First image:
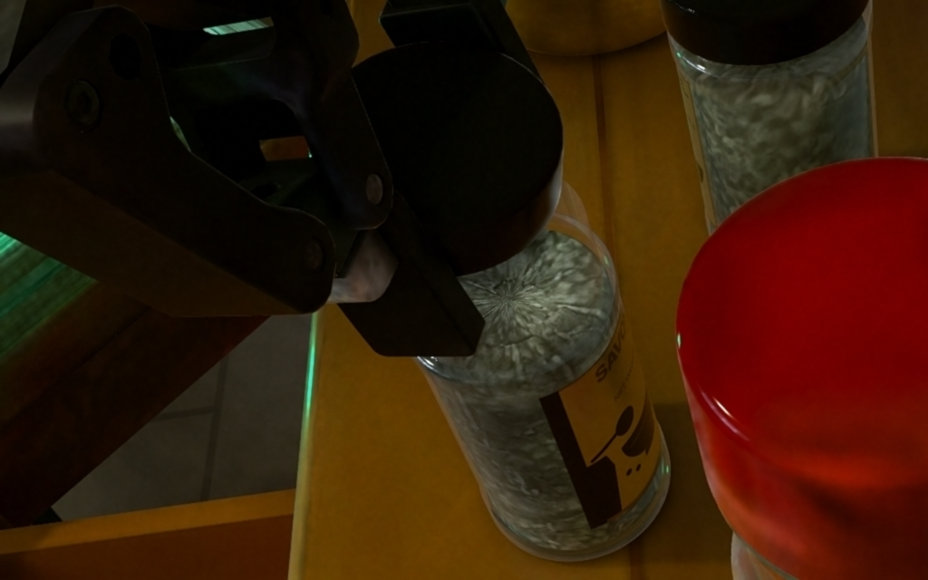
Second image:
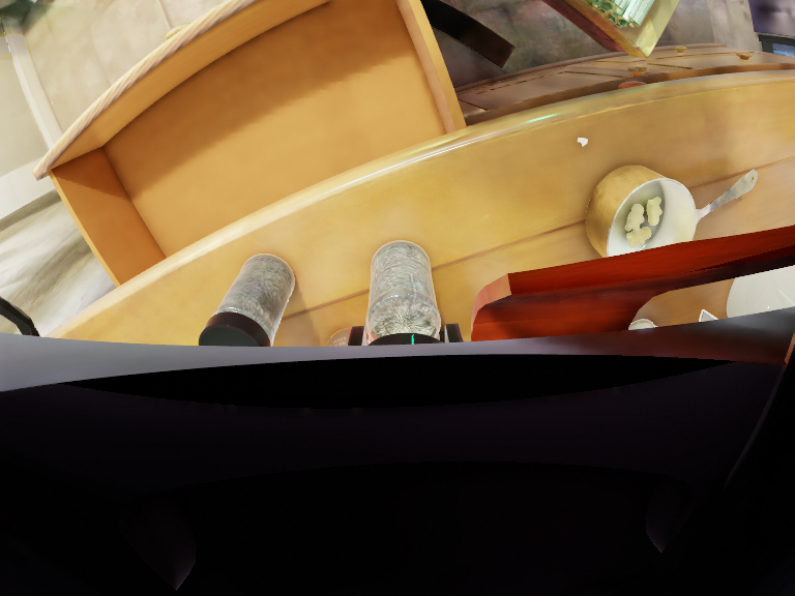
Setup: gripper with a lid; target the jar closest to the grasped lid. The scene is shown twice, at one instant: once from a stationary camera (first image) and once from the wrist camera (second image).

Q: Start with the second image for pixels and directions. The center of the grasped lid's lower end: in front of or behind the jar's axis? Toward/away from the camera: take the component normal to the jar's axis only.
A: in front
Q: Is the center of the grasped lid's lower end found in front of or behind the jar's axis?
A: in front
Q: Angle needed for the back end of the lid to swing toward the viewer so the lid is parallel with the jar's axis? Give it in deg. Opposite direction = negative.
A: +15
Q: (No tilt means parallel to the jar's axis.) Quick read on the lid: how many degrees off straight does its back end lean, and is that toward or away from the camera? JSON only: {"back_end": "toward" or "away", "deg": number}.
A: {"back_end": "away", "deg": 15}
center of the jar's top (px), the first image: (503, 288)
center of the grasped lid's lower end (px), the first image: (438, 177)
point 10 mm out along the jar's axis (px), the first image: (490, 256)
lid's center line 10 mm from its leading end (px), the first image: (436, 142)
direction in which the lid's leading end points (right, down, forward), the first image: [0.02, 0.56, 0.83]
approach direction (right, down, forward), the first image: [0.26, 0.62, 0.74]
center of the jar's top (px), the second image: (403, 327)
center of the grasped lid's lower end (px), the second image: (405, 357)
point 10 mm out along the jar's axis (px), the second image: (403, 338)
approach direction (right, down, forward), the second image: [-0.02, -0.56, 0.83]
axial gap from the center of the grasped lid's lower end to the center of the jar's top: 31 mm
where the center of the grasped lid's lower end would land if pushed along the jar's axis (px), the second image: (403, 320)
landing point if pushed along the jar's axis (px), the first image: (481, 284)
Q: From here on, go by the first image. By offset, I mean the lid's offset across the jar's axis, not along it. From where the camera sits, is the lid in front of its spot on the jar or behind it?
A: behind
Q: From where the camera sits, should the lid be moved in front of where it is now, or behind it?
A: in front
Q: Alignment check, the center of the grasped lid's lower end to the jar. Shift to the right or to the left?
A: right
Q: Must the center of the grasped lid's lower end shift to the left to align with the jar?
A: no
